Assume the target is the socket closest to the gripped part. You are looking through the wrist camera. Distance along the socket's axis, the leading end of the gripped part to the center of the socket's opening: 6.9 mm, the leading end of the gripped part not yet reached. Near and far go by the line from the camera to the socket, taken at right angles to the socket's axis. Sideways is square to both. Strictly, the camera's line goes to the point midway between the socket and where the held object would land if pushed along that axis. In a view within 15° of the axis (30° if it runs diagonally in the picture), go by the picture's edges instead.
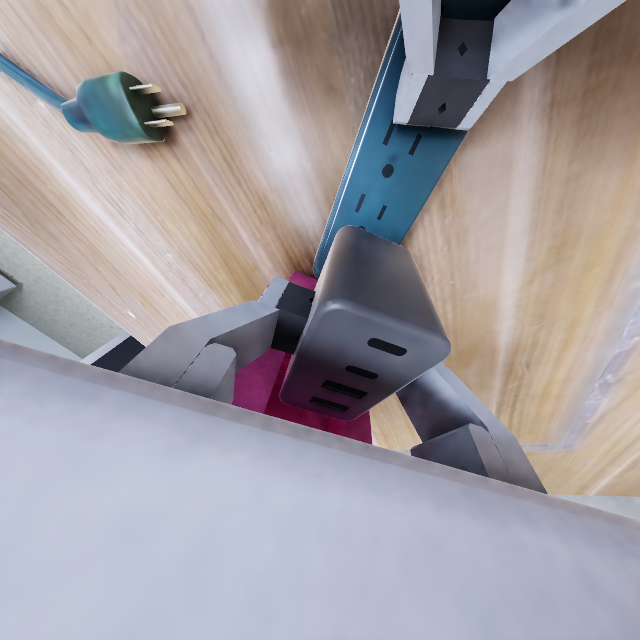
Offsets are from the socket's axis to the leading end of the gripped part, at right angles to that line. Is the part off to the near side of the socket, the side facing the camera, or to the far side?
far
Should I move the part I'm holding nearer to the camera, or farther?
I should move it nearer.
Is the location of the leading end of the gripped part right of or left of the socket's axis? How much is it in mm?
0 mm
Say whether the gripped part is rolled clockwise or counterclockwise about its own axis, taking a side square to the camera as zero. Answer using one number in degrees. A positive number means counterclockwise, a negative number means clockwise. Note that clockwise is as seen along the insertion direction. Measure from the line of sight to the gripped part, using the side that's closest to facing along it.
+20
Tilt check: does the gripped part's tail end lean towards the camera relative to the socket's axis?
Yes
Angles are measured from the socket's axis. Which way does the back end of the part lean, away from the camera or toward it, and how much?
Toward the camera, 8 degrees.
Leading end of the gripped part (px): (322, 364)
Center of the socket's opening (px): (314, 376)
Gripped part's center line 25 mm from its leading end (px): (344, 331)
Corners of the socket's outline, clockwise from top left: (292, 332), (347, 352), (346, 441), (262, 416)
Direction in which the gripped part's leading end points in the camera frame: [-0.32, 0.65, 0.69]
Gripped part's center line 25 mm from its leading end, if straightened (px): (346, 325)
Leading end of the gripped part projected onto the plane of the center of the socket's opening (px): (316, 373)
